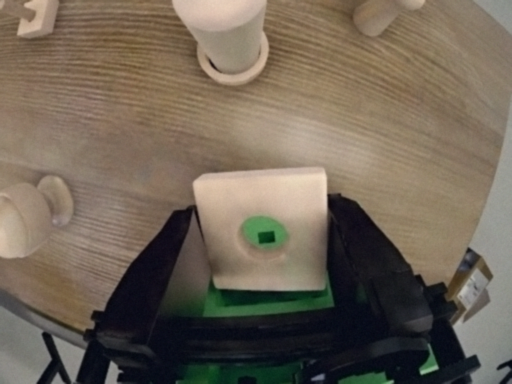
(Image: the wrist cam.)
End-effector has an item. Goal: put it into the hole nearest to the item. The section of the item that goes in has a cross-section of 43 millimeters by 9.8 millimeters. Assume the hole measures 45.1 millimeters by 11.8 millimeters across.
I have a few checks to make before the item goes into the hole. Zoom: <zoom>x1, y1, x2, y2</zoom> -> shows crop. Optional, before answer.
<zoom>150, 120, 380, 350</zoom>
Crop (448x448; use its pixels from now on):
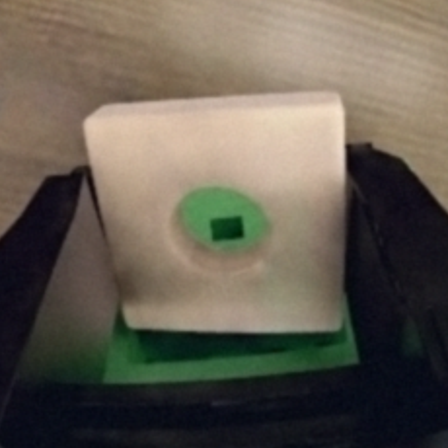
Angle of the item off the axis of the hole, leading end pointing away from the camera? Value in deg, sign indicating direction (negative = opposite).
-14.2
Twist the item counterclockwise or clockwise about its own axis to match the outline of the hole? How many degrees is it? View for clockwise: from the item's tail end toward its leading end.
counterclockwise, 10.3 deg
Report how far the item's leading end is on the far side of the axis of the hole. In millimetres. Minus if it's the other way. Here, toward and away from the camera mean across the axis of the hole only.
0.4
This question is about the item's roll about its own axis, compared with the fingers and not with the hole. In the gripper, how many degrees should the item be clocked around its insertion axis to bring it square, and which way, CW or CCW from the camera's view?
9.6° CCW
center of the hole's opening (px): (235, 333)
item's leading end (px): (233, 319)
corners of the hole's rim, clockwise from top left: (129, 319), (337, 298), (349, 342), (125, 364)
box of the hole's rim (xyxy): [125, 298, 349, 364]
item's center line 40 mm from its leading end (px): (210, 127)
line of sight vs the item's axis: 51.7 deg
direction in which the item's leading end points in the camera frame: [0.12, 0.94, 0.31]
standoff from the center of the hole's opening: 4.4 mm
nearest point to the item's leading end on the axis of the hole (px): (233, 320)
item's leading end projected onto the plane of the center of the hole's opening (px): (235, 332)
